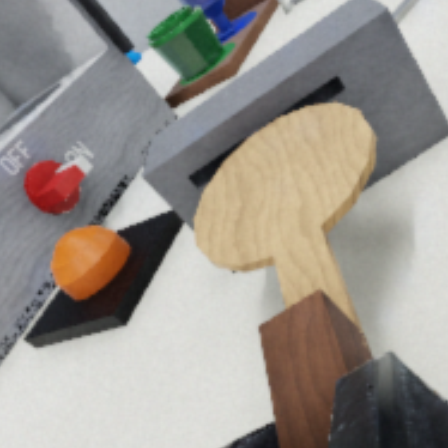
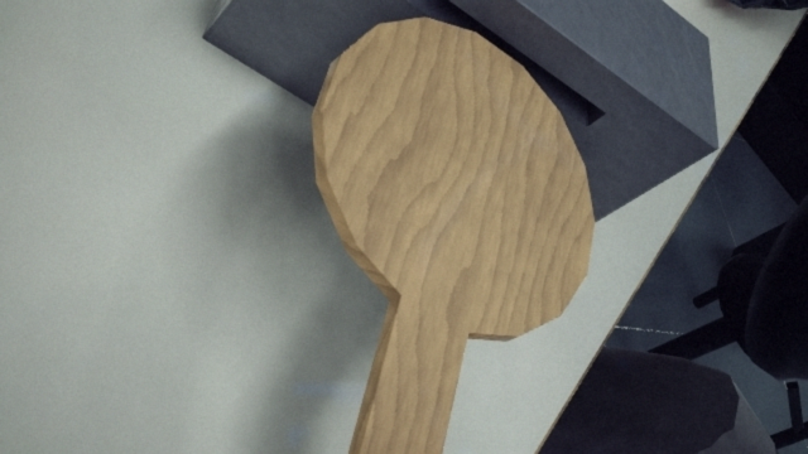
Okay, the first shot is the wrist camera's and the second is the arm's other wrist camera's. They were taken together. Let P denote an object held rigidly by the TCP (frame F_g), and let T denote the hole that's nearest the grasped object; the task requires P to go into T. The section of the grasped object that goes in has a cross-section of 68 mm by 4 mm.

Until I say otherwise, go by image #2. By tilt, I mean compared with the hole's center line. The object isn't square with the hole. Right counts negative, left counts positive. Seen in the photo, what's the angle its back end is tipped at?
5°
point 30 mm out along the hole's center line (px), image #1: [272, 165]
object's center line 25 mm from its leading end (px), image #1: [275, 166]
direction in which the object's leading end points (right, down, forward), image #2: [0.22, -0.82, 0.53]

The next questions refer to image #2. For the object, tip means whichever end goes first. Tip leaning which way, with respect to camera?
Toward the camera.

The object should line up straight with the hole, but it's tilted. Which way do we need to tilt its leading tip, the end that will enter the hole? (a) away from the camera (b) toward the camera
a
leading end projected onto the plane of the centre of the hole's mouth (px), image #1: [264, 127]

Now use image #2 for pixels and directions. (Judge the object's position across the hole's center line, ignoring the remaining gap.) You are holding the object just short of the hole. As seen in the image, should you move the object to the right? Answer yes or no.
No

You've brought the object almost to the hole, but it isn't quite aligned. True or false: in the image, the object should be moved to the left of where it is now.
True
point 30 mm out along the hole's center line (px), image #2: [473, 136]
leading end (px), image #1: [265, 132]
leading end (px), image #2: [494, 52]

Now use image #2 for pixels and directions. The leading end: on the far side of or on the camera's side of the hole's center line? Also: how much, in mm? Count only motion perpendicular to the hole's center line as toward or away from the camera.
1 mm to the camera's side

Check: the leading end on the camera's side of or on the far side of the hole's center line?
camera's side
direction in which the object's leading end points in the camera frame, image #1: [-0.22, -0.58, 0.78]
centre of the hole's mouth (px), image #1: [265, 133]

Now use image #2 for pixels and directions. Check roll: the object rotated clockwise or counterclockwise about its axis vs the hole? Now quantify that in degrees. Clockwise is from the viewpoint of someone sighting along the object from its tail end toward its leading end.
1° counterclockwise

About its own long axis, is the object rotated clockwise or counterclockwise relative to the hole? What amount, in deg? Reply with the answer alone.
1° counterclockwise
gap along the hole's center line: 5 mm
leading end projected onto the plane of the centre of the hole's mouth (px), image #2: [495, 38]
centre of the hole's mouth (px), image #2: [485, 41]

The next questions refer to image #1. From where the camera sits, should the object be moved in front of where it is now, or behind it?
behind

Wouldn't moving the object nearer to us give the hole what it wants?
No
